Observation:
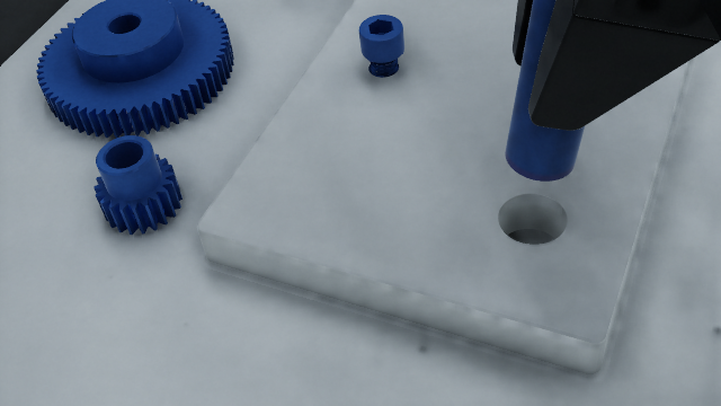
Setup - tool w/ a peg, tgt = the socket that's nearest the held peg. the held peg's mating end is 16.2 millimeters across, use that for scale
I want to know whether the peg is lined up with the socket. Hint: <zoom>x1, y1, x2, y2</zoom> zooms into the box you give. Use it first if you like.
<zoom>440, 110, 610, 280</zoom>
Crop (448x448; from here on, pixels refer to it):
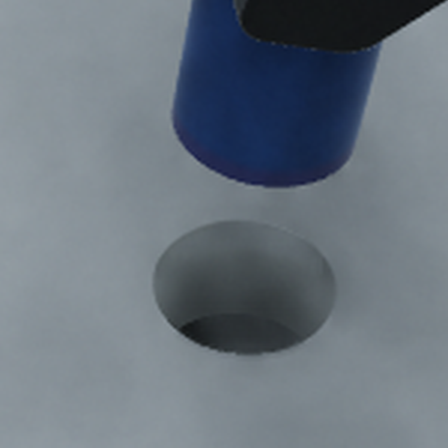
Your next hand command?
Swing the peg's back end 6° left and 2° towards the camera, pivoting on its bottom. Move the peg 0.6 mm left and 1.5 mm away from the camera. Then push it straight in.
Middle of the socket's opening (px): (244, 284)
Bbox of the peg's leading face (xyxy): [170, 65, 356, 191]
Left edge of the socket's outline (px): (153, 277)
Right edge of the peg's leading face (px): (356, 140)
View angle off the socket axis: 42°
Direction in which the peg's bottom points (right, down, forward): [-0.02, 0.70, 0.72]
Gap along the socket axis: 22.3 mm
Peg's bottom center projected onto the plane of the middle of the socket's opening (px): (249, 297)
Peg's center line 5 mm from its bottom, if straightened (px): (266, 85)
